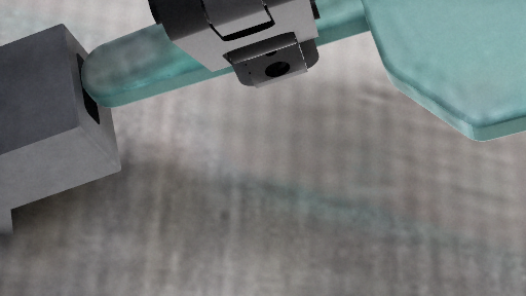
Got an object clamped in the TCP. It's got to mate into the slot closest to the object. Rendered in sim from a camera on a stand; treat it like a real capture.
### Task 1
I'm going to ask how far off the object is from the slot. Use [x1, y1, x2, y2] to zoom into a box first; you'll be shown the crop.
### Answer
[40, 0, 200, 160]
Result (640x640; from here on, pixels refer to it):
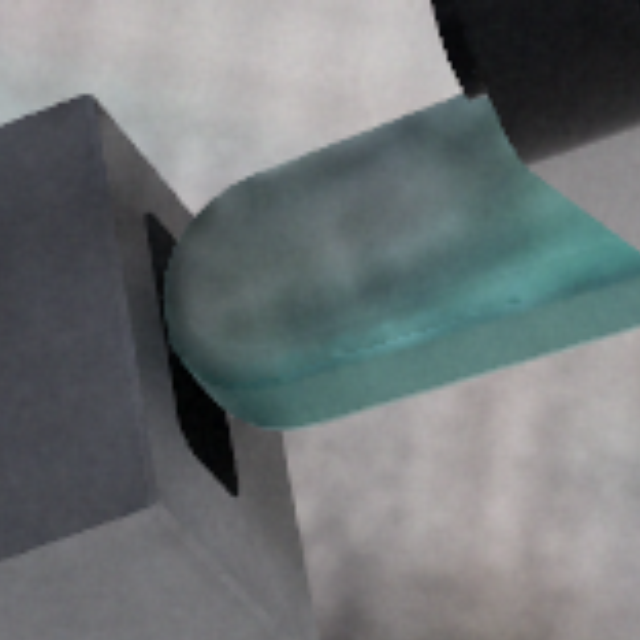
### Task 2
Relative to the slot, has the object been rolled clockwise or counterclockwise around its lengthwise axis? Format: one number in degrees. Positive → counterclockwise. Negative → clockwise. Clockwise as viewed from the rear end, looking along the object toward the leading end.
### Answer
-1
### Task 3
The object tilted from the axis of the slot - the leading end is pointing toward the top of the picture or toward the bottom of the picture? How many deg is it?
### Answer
1° up
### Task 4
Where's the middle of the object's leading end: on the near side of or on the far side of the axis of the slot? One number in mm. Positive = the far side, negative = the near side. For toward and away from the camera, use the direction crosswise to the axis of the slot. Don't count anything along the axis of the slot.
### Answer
-1.2
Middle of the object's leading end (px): (182, 338)
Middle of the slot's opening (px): (192, 353)
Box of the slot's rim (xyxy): [141, 199, 243, 508]
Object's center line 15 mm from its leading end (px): (379, 269)
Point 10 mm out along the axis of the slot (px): (322, 306)
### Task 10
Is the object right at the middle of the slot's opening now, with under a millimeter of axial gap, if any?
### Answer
Yes
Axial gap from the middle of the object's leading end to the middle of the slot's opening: 0.1 mm
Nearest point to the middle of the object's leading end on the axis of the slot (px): (193, 353)
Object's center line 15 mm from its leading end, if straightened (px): (379, 267)
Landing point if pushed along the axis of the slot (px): (181, 339)
